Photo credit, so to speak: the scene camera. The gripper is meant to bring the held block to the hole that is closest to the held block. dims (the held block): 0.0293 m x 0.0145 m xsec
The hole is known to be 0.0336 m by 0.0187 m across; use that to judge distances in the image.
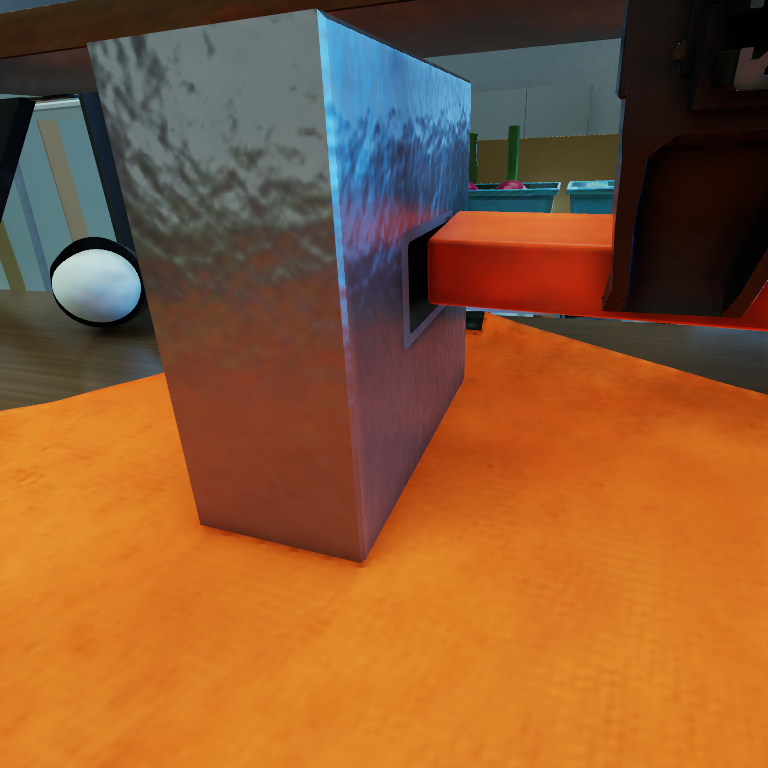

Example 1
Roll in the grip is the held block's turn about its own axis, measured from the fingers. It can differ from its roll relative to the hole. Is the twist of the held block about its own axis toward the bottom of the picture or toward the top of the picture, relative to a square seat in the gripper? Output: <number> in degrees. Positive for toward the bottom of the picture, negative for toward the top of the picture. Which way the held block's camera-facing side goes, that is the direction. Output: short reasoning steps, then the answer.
Across its leading end, its midline runs from [442, 283] to [443, 223]
Square in the fingers, that would run from [442, 283] to [443, 223]
So it's rolled about 0°
Final answer: 0
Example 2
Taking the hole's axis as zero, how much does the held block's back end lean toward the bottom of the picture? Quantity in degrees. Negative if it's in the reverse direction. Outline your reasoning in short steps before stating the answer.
Leading end at [442, 254]
30 mm back along its center line: [576, 261]
If it were straight, that would be at [577, 257]
The difference has a component of 3.6 px toward the bottom of the picture
At about 4.74 px/mm, that's 3.6 / 4.74 = 0.8 mm
Its back end leans asin(0.8 / 30) = 2° that way, so its leading end points toward the top of the picture
Final answer: 2
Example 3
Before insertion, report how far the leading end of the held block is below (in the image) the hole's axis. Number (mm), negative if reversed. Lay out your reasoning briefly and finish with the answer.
Leading end at [442, 254], hole at [431, 272]
Gap along the axis ≈ 0.7 mm
Pushed straight in, it lands at [439, 254]
Its miss has a component of 18.6 px toward the top of the picture
Scale that way ≈ 4.42 px/mm
Offset = 18.6 / 4.42 = 4.2 mm
Final answer: -4.2
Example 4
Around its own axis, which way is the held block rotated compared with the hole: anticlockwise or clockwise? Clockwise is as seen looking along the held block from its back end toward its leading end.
Anticlockwise
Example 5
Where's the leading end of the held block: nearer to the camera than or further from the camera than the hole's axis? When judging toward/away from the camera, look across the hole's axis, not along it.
Further
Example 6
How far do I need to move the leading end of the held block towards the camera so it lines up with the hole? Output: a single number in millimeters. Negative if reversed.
6.9
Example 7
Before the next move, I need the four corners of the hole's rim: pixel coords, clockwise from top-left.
[407, 243], [449, 220], [448, 294], [409, 335]
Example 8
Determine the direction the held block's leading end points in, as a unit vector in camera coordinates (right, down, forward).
[-0.94, -0.13, 0.32]
